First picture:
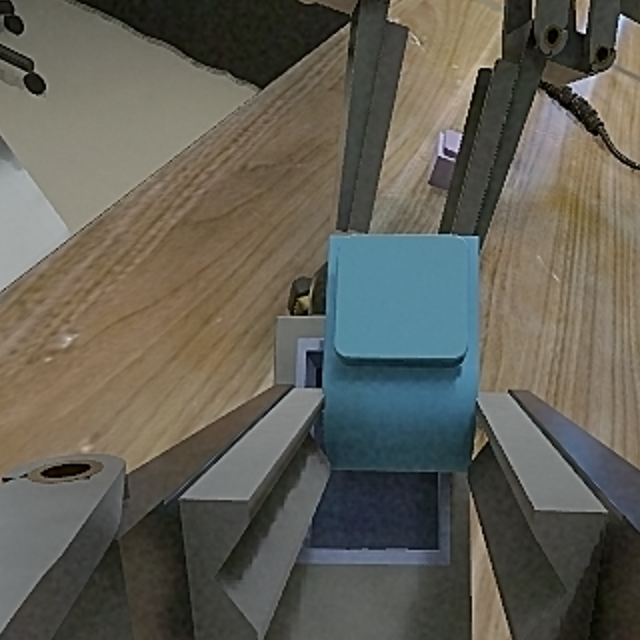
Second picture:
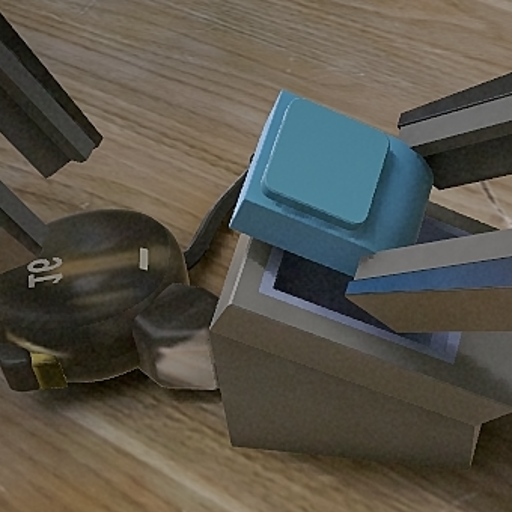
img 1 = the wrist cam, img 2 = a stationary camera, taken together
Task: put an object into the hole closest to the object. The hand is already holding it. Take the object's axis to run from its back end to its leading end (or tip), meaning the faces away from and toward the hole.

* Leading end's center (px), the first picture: [401, 372]
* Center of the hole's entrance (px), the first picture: [371, 447]
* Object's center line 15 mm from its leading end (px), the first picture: [401, 349]
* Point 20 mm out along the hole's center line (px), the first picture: [363, 430]
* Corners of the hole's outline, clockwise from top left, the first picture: [305, 350], [439, 349], [440, 550], [299, 549]
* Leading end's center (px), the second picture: [331, 209]
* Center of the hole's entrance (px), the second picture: [376, 264]
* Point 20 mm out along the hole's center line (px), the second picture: [402, 240]
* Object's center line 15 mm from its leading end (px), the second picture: [348, 186]
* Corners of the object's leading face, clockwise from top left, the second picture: [265, 123], [428, 192], [398, 295], [228, 228]
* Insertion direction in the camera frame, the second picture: [-0.31, 0.22, 0.93]
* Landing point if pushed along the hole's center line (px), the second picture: [325, 216]
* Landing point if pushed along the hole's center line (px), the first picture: [401, 379]
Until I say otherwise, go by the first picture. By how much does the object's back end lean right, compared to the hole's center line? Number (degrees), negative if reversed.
1
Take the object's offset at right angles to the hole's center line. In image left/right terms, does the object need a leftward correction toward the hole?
Yes
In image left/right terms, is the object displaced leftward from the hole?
No
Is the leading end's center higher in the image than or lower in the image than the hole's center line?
Higher
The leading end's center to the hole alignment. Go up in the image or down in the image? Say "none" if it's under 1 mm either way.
Down
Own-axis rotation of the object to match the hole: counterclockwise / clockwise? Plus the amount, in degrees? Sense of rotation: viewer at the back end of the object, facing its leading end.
Counterclockwise, 1°
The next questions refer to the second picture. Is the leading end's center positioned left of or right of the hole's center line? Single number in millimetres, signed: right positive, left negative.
-14.3
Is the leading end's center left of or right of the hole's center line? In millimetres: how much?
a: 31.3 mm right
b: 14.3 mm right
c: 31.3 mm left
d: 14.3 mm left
d
